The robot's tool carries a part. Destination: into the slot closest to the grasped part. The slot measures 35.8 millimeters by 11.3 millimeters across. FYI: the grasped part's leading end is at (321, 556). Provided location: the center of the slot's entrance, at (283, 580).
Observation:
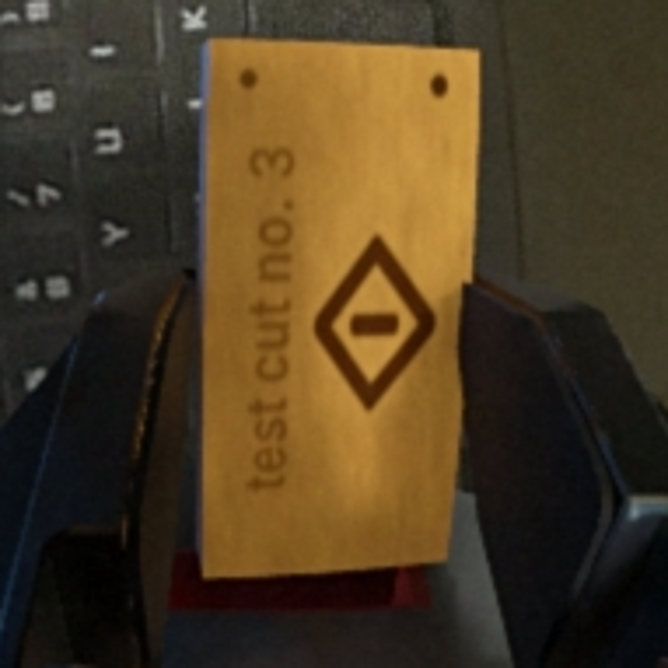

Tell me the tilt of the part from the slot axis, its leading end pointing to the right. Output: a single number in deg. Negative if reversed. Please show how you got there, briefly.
Leading end at (321, 556)
50 mm back along its center line: (337, 193)
If it were straight, that would be at (347, 220)
The difference has a component of 8.4 px to the left
At about 8.63 px/mm, that's 8.4 / 8.63 = 1.0 mm
Its tail end leans asin(1.0 / 50) = 1° that way, so its leading end points to the right
So: +1

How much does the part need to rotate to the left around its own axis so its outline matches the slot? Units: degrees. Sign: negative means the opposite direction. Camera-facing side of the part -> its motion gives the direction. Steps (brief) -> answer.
Across its leading end, its midline runs from (199, 563) to (435, 545)
Matched to the slot, that would run from (199, 555) to (440, 552)
So it's rolled about 7° to the right
So: +7

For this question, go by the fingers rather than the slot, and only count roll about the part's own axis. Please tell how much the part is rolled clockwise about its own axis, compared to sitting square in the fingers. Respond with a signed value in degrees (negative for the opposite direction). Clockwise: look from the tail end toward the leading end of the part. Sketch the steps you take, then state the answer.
Across its leading end, its midline runs from (199, 563) to (435, 545)
Square in the fingers, that would run from (199, 553) to (440, 554)
So it's rolled about 9° anticlockwise
So: -9

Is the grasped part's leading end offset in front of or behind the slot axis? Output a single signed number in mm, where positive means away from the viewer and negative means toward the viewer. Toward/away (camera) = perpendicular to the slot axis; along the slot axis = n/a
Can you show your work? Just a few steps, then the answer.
Leading end at (321, 556), slot at (283, 580)
Gap along the axis ≈ 5.9 mm
Pushed straight in, it lands at (318, 585)
Its miss has a component of 2.8 px toward the viewer
Scale that way ≈ 4.94 px/mm
Offset = 2.8 / 4.94 = 0.6 mm
So: -0.6

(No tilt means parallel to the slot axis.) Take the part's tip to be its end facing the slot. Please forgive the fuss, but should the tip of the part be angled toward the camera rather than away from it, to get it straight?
No

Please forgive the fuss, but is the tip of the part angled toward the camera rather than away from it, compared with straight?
Yes
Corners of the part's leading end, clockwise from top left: (196, 547), (425, 531), (446, 560), (202, 580)
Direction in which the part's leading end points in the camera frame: [-0.02, 1.00, 0.10]
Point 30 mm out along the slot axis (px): (292, 411)
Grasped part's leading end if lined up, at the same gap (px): (284, 551)
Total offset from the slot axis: 5.1 mm
